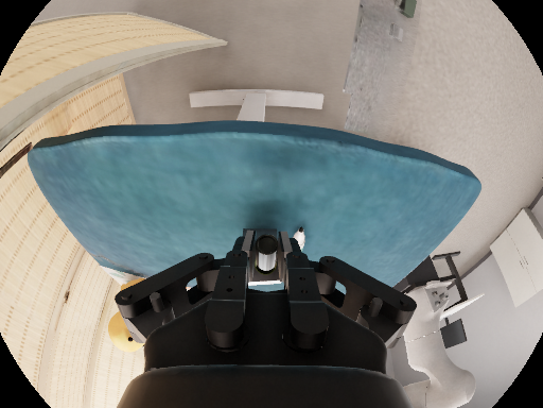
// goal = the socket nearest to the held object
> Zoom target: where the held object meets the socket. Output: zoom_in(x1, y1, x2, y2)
zoom_in(210, 210, 320, 320)
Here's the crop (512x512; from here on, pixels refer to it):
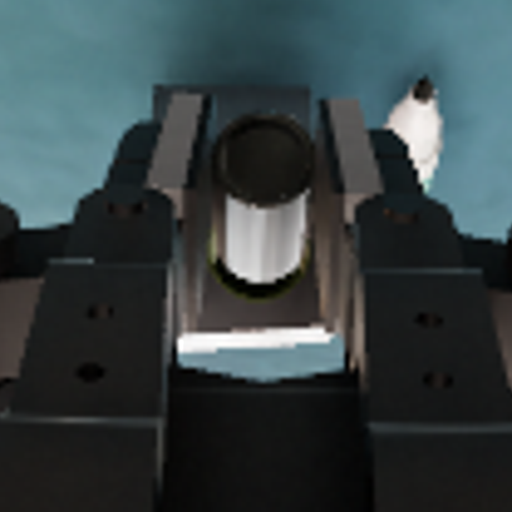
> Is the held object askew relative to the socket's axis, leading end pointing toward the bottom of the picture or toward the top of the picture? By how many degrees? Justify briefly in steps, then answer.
Leading end at [260, 237]
30 mm back along its center line: [263, 180]
If it were straight, that would be at [263, 202]
The difference has a component of 22.9 px toward the top of the picture
At about 6.13 px/mm, that's 22.9 / 6.13 = 3.7 mm
Its back end leans asin(3.7 / 30) = 7° that way, so its leading end points toward the bottom of the picture
Final answer: down, 7°
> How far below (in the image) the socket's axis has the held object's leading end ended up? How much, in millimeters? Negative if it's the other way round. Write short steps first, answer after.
Leading end at [260, 237], socket at [258, 249]
Gap along the axis ≈ 7.8 mm
Pushed straight in, it lands at [260, 245]
Its miss has a component of 4.4 px toward the top of the picture
Scale that way ≈ 5.02 px/mm
Offset = 4.4 / 5.02 = 0.9 mm
Final answer: -0.9
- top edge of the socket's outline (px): [259, 202]
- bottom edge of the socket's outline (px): [258, 298]
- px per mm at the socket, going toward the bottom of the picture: 5.0
